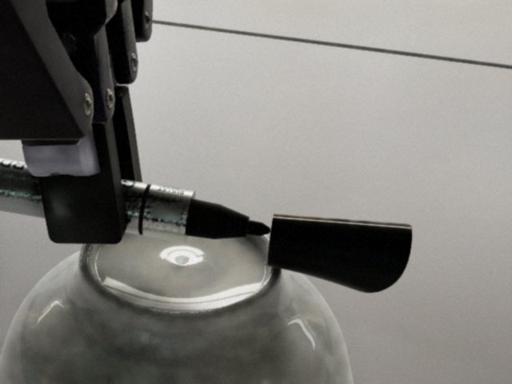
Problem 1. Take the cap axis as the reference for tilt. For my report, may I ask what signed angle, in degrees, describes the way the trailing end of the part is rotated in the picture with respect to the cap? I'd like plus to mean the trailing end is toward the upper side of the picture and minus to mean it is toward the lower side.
+3°

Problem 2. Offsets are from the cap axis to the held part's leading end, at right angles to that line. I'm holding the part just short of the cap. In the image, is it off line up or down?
up
